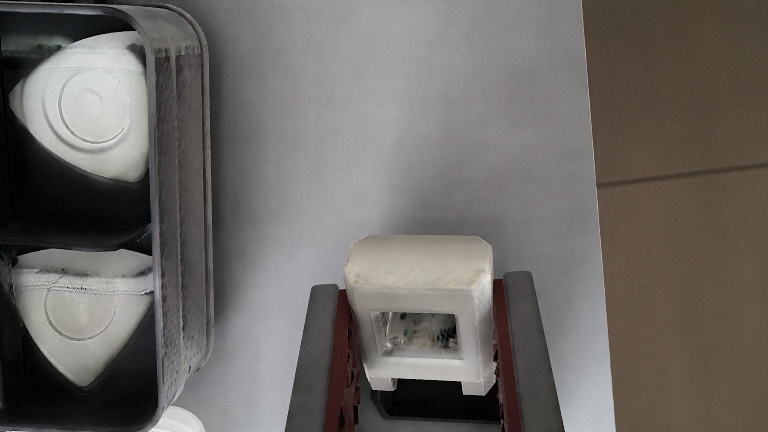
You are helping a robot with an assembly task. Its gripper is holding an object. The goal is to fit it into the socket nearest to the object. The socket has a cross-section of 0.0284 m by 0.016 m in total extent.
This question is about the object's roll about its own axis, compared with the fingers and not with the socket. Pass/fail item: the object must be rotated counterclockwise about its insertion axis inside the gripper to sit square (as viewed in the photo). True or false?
True
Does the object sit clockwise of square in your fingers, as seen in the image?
Yes
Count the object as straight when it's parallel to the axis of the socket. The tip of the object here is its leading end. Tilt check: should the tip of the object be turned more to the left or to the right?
left
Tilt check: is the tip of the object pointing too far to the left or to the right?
right
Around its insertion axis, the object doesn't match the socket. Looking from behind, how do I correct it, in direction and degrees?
Counter-clockwise by 6°
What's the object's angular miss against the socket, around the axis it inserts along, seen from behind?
6 degrees clockwise
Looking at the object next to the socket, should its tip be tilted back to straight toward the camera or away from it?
Its tip should be tilted back away from the camera.
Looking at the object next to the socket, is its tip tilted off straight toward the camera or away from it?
Its tip is tilted off toward the camera.
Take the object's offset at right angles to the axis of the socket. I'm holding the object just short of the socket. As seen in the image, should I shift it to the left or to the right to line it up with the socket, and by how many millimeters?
To the right, 3 mm
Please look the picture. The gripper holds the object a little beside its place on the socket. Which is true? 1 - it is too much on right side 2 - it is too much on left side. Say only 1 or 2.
2
